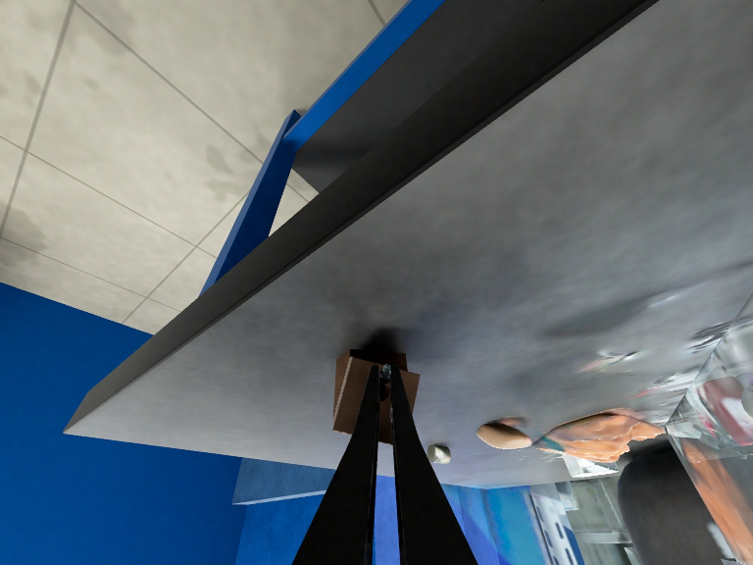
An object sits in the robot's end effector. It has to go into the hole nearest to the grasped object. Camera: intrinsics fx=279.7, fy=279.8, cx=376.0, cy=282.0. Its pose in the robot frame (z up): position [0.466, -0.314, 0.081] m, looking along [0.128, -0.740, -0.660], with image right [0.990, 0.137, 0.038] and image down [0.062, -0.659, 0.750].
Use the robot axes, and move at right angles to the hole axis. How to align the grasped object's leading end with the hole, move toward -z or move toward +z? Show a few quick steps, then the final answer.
Move to the right ≈ -1.8 mm, along [1.00, 0.01, -0.02]
Move toward the bottom of the picture ≈ 6.2 mm, along [0.03, -0.44, 0.90]
z: -1.8 × -0.02 + 6.2 × 0.9 = 5.6 mm
Answer: +z
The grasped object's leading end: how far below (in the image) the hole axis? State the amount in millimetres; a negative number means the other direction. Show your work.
Leading end at (384, 377), hole at (378, 389)
Gap along the axis ≈ 6.6 mm
Pushed straight in, it lands at (382, 376)
Its miss has a component of 13.4 px toward the top of the picture
Scale that way ≈ 2.16 px/mm
Offset = 13.4 / 2.16 = 6.2 mm
Answer: -6.2
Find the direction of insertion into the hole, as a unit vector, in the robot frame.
[0.00, -0.90, -0.44]
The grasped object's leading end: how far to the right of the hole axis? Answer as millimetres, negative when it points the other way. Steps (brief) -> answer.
Leading end at (384, 377), hole at (378, 389)
Gap along the axis ≈ 6.6 mm
Pushed straight in, it lands at (382, 376)
Its miss has a component of 3.7 px to the right
Scale that way ≈ 2.01 px/mm
Offset = 3.7 / 2.01 = 1.8 mm
Answer: 1.8
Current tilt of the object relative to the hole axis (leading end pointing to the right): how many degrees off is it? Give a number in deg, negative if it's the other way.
7
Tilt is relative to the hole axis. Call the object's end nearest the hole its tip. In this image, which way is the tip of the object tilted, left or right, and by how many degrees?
Right, 7 degrees
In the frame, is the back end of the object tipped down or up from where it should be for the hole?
up
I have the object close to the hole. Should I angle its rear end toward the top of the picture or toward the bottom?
Bottom
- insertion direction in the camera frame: [-0.14, 0.26, 0.96]
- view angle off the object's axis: 9°
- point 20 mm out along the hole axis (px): (386, 394)
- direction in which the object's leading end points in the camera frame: [-0.02, 0.47, 0.88]
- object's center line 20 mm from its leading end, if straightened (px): (393, 380)
